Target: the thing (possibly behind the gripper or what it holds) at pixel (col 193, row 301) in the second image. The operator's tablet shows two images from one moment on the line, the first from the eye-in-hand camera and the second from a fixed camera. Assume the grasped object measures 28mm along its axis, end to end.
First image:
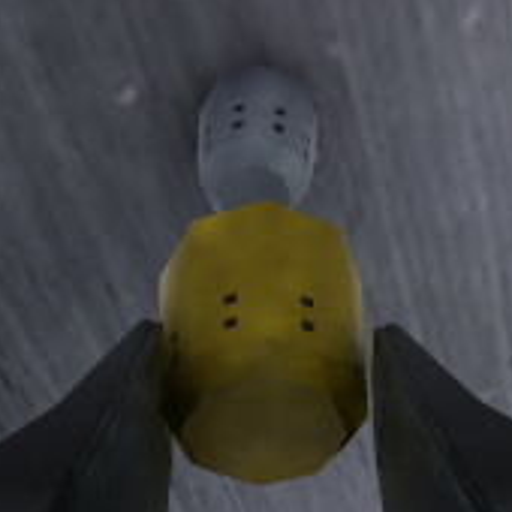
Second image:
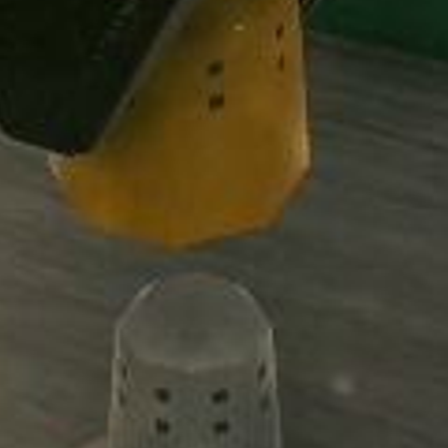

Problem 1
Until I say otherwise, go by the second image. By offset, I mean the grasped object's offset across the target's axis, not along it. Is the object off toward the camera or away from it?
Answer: toward

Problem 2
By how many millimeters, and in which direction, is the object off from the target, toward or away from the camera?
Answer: 1.3 mm toward the camera

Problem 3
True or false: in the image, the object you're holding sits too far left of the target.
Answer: True

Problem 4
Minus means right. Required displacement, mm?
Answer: -1.4 mm

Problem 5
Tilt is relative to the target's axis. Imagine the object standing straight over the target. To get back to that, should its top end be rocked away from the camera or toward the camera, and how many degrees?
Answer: Away from the camera, 4 degrees.

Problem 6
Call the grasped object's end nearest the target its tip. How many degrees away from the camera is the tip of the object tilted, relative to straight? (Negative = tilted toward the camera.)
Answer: 4°
